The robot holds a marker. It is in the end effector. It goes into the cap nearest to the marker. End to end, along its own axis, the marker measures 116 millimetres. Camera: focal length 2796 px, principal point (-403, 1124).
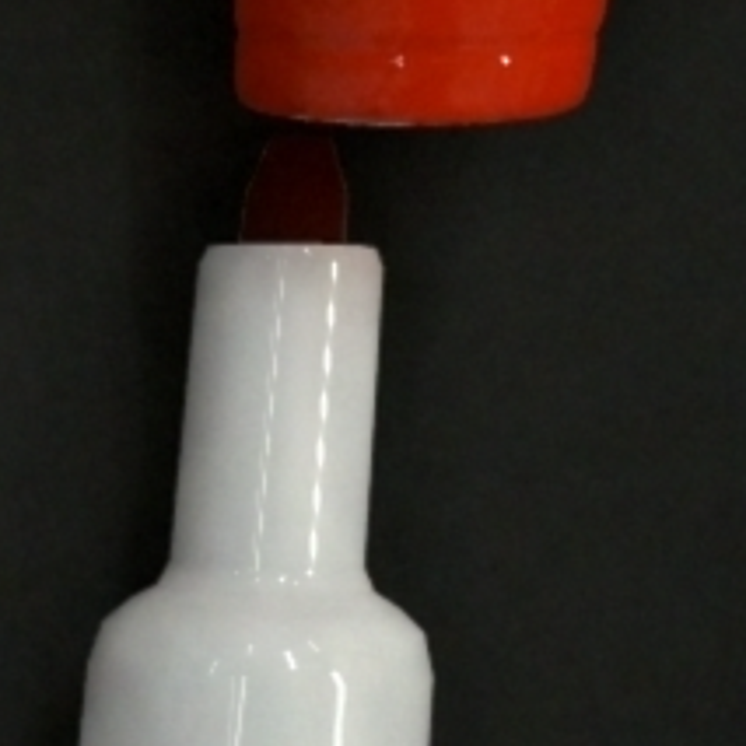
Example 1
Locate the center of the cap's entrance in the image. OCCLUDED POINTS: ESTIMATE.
(407, 102)
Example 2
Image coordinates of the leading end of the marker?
(300, 138)
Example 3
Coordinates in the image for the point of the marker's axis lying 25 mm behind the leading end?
(259, 661)
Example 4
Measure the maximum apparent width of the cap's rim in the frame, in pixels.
306 px
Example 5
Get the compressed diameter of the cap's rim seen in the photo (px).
39 px
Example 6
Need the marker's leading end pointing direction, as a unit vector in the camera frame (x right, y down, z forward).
[0.02, -0.97, -0.25]
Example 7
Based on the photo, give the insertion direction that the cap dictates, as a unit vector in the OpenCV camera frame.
[-0.03, -0.89, -0.45]
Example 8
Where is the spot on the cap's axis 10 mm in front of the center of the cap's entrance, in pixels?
(385, 326)
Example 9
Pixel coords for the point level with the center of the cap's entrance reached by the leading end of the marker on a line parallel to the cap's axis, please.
(304, 86)
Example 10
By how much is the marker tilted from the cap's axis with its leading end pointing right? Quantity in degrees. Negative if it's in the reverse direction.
-1
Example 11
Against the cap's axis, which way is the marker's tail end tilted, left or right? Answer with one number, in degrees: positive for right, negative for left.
+1
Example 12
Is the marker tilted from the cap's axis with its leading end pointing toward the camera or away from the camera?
away
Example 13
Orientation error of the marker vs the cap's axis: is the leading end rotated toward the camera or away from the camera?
away
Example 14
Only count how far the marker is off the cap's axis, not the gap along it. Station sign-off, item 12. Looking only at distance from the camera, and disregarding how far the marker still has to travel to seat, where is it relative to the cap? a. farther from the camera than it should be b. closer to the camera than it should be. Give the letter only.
a
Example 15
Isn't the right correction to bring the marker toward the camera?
Yes
